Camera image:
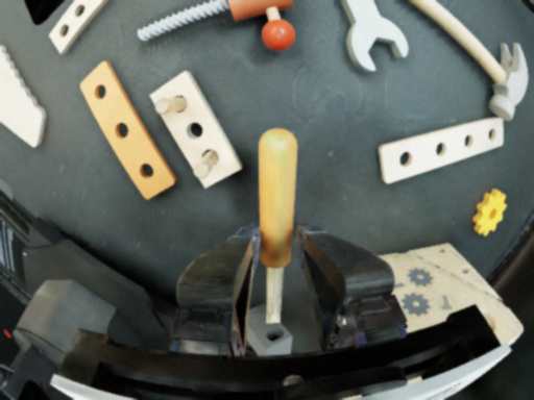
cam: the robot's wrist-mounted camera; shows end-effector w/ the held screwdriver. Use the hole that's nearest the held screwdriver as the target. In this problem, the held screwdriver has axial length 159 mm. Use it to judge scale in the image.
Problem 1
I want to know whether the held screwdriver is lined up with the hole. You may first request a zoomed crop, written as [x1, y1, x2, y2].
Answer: [220, 270, 330, 380]
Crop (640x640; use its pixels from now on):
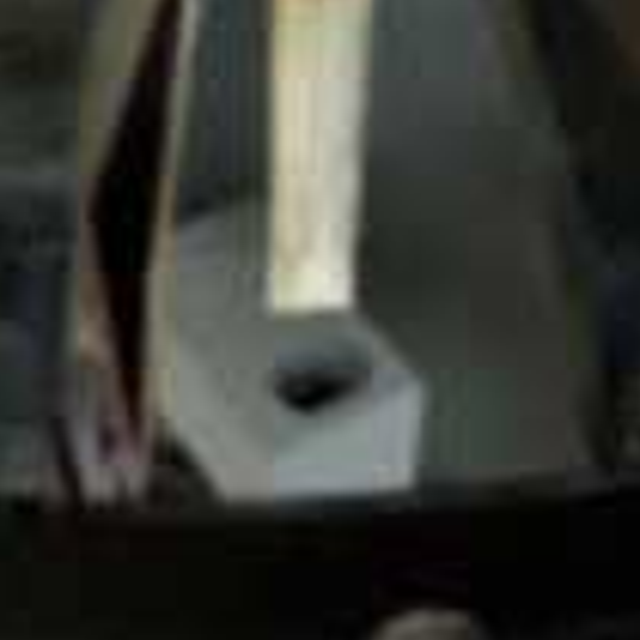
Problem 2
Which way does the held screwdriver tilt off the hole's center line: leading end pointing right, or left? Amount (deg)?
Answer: 1 deg left
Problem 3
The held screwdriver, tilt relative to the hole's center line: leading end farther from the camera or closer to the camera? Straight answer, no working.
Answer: farther
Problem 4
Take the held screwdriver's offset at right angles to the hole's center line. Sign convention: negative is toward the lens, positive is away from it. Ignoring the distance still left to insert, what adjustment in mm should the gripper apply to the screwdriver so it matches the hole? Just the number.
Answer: -6.3
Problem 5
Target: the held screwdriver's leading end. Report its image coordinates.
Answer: (310, 302)
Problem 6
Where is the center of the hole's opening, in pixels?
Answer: (320, 374)
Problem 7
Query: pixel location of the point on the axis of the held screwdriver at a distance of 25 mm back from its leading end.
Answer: (314, 205)
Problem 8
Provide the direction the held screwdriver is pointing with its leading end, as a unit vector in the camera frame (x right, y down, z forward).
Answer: [0.00, 0.88, 0.48]
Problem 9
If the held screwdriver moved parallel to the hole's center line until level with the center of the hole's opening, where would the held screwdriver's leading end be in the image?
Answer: (310, 342)
